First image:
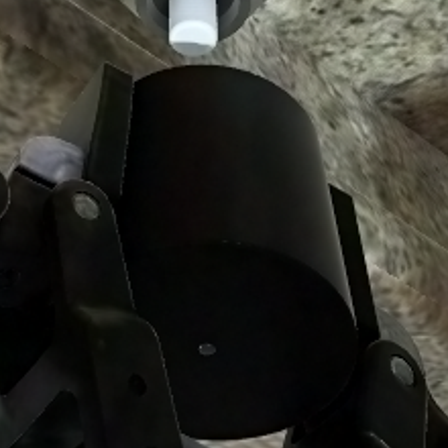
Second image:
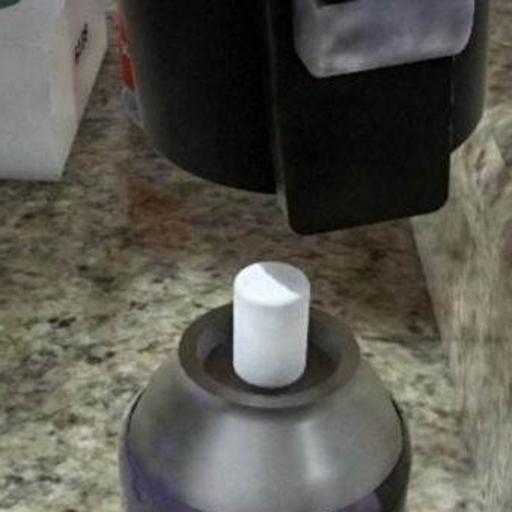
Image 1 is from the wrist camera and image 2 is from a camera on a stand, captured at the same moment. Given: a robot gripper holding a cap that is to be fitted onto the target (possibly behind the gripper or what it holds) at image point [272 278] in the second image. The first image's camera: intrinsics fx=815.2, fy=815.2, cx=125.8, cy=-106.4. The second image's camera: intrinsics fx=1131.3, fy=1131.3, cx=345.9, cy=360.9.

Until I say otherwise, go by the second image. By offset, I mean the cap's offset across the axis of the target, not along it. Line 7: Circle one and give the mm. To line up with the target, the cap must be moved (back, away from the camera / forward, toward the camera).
Forward, toward the camera, 9 mm

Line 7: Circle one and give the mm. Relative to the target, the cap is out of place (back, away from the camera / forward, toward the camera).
Back, away from the camera, 9 mm

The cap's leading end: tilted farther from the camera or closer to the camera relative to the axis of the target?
Farther
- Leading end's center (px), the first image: x=204, y=158
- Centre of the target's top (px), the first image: x=193, y=41
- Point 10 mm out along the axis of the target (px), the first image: x=193, y=71
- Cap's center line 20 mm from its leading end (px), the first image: x=205, y=228
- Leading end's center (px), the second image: x=312, y=96
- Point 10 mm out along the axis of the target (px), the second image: x=274, y=223
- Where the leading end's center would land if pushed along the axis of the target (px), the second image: x=304, y=251
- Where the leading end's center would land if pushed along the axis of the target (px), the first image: x=202, y=69

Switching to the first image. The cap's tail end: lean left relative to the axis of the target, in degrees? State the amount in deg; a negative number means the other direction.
0
